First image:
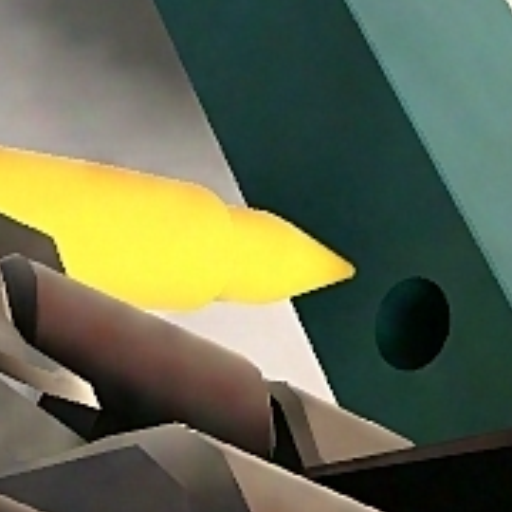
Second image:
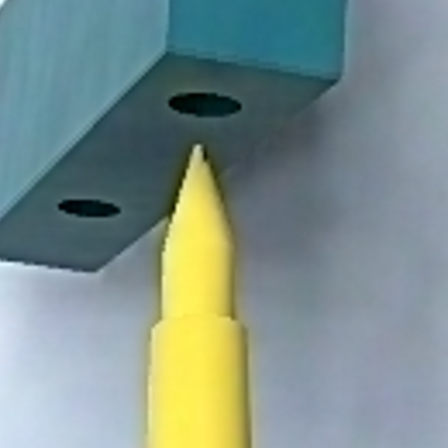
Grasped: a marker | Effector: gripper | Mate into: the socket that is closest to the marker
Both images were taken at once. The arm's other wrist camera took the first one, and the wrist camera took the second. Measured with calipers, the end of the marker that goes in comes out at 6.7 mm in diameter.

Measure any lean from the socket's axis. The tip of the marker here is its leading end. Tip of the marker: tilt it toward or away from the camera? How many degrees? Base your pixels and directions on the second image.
Toward, 10.0°

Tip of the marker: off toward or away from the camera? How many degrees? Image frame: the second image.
Away, 10.0°

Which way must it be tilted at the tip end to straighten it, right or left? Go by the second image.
right

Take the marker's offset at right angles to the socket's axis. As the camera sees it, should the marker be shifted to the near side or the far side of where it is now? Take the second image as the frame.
the near side

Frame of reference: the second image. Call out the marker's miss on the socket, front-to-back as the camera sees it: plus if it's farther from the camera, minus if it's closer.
+6.2 mm

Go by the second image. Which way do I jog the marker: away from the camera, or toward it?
toward
